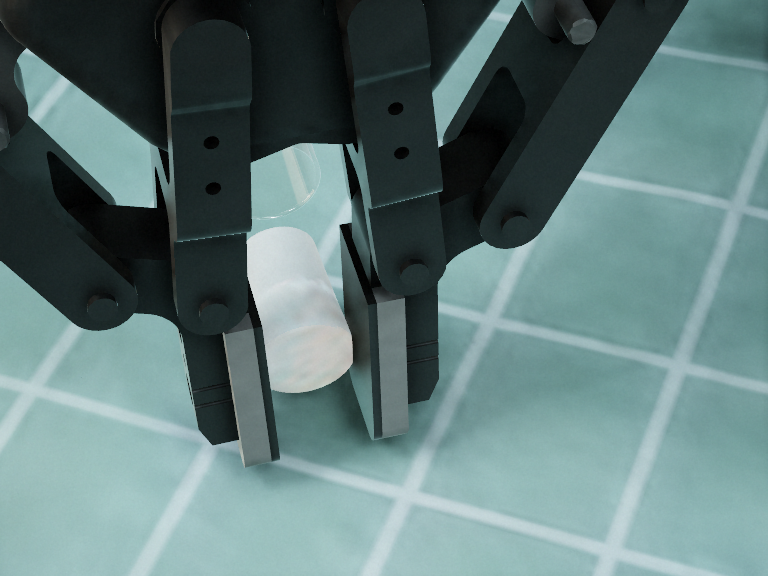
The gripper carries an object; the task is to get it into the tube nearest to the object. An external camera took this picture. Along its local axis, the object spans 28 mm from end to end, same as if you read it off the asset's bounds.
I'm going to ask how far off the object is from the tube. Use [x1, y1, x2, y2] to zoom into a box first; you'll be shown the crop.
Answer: [90, 90, 420, 420]
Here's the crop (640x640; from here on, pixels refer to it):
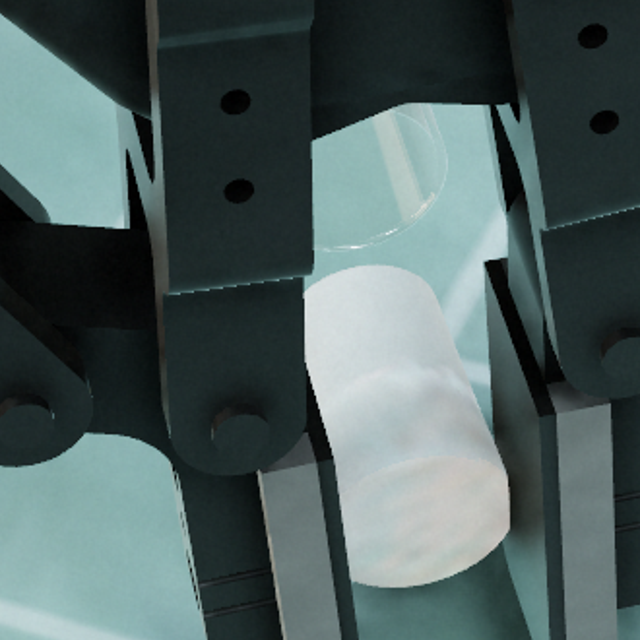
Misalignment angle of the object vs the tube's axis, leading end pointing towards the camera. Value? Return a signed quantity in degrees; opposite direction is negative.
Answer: +4.0
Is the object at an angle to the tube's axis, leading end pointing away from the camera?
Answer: No
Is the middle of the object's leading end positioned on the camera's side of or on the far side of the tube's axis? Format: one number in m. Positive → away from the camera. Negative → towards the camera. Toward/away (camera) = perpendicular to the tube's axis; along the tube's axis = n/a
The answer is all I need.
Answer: +0.010
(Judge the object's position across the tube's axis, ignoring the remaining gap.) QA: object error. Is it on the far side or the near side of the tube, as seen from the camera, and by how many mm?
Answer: Far side, 10 mm
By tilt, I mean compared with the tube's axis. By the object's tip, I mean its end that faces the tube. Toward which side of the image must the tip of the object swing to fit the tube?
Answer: Left
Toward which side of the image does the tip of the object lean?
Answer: Right
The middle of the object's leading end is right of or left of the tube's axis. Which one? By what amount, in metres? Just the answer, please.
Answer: 0.004 m left
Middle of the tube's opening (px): (352, 179)
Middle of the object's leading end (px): (360, 316)
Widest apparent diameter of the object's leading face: 157 px
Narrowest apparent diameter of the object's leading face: 104 px
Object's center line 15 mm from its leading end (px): (390, 425)
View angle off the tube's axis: 42.5°
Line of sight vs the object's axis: 48.6°
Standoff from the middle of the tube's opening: 0.009 m
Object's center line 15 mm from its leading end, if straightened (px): (392, 417)
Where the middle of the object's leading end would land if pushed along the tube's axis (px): (341, 256)
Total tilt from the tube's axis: 4.3°
